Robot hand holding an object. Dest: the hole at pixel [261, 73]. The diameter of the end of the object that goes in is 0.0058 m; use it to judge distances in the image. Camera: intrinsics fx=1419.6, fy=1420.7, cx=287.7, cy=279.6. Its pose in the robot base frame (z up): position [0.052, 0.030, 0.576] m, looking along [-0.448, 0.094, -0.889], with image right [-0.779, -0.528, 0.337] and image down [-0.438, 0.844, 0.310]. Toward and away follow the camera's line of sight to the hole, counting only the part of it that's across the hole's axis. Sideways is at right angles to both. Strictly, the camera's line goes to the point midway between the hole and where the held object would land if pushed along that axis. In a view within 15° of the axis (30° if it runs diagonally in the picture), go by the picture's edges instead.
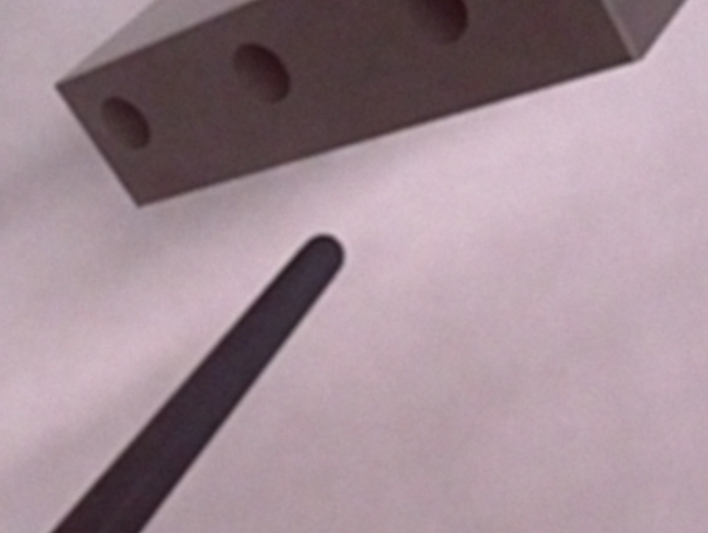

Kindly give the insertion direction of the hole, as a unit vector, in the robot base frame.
[-0.42, -0.73, -0.54]

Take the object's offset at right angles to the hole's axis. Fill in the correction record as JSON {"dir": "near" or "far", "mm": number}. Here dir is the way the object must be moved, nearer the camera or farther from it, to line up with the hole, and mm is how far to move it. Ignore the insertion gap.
{"dir": "near", "mm": 10}

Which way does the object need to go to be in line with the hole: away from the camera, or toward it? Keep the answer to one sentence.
It needs to go toward the camera.

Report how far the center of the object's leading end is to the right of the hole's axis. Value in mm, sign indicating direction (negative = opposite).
16

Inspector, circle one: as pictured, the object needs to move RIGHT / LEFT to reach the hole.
Left

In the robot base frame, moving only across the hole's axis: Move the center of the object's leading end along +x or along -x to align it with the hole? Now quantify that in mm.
16 mm +x

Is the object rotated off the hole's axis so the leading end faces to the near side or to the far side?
near side

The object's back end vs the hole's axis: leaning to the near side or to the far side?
far side

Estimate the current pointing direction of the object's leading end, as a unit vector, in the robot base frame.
[-0.37, -0.78, -0.50]

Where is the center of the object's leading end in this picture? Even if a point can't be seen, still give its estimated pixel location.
(334, 242)

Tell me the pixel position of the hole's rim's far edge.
(246, 90)

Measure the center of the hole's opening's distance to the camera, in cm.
13.4 cm

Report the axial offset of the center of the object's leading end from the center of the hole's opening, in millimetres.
1

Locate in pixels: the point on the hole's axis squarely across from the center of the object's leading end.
(257, 76)

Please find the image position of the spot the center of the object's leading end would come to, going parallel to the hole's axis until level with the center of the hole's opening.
(337, 239)

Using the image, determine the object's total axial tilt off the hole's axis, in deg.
5
